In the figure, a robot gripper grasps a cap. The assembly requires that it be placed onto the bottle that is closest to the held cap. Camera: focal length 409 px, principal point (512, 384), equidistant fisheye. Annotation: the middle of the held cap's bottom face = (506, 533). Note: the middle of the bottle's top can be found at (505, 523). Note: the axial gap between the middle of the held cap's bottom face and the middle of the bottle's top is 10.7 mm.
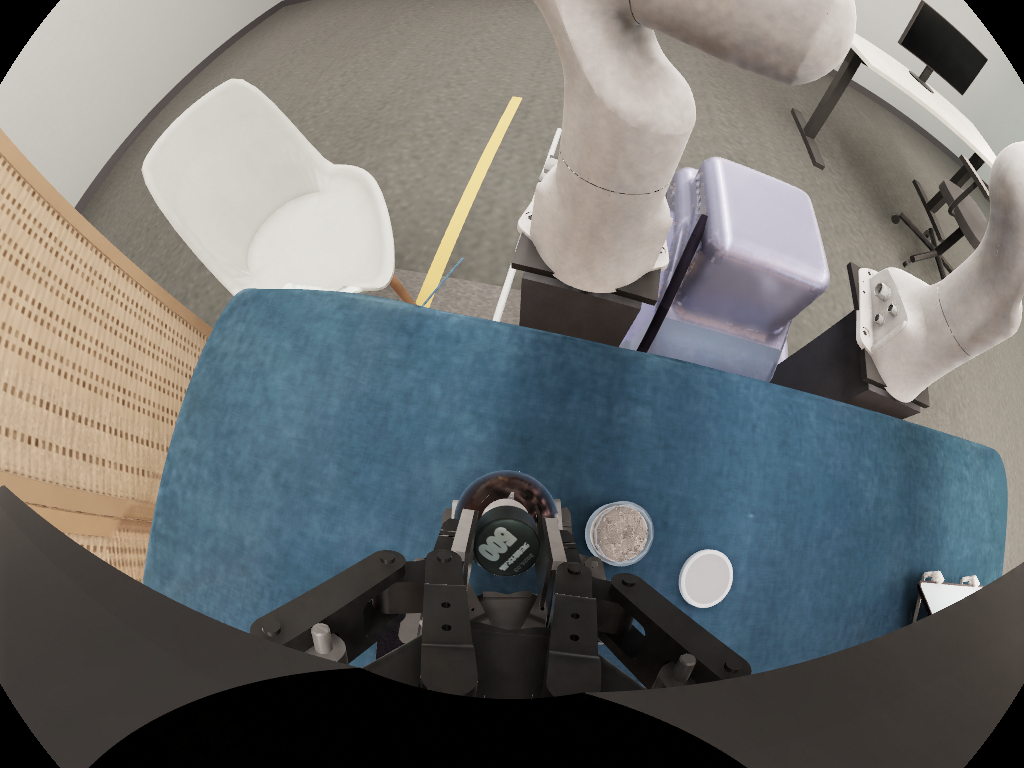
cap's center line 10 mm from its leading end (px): (506, 543)
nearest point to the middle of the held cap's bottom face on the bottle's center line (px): (505, 523)
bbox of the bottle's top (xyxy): [480, 498, 530, 548]
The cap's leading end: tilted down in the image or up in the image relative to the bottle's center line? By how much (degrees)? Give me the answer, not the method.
23 deg up
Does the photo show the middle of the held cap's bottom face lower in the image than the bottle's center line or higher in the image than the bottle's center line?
lower
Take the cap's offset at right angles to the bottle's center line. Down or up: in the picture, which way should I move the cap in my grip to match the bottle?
up
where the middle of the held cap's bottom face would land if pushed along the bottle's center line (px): (506, 532)
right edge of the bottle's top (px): (531, 523)
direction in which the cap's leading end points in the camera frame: [-0.01, -0.08, 1.00]
